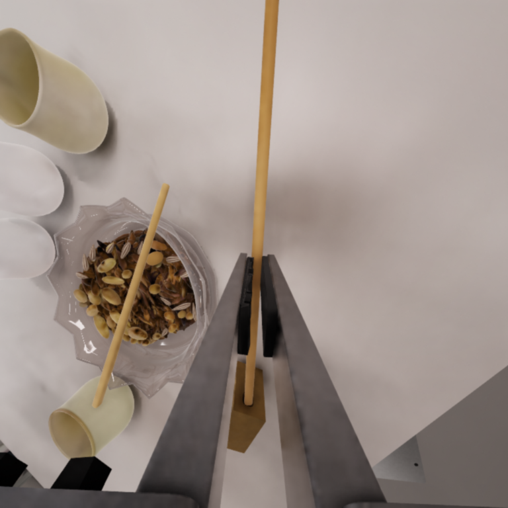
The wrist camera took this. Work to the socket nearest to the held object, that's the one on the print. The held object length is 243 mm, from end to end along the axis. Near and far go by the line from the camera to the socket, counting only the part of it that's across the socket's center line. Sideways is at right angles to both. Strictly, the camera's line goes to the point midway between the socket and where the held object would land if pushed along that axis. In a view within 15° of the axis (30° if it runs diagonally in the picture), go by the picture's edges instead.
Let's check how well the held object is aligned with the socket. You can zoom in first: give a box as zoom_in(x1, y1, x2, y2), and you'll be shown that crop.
zoom_in(190, 360, 290, 460)
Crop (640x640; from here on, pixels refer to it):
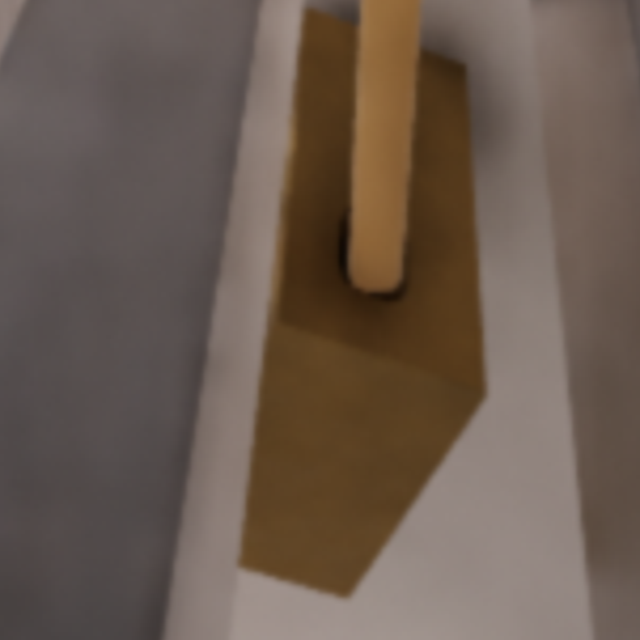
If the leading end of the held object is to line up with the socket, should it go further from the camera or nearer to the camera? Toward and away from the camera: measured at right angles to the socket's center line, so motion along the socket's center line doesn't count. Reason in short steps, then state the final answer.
Leading end at (375, 264), socket at (374, 252)
Gap along the axis ≈ 2.0 mm
Pushed straight in, it lands at (369, 274)
Its miss has a component of 19.2 px nearer to the camera
Scale that way ≈ 7.12 px/mm
Offset = 19.2 / 7.12 = 2.7 mm
Answer: further
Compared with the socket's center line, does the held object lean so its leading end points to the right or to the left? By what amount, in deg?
right, 16°
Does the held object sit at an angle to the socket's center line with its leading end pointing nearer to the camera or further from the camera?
further
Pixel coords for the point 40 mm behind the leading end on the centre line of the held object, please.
(388, 48)
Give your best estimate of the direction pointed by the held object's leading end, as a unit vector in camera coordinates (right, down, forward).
[-0.05, 0.94, 0.34]
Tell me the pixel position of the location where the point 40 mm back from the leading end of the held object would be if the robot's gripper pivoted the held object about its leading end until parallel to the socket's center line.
(510, 44)
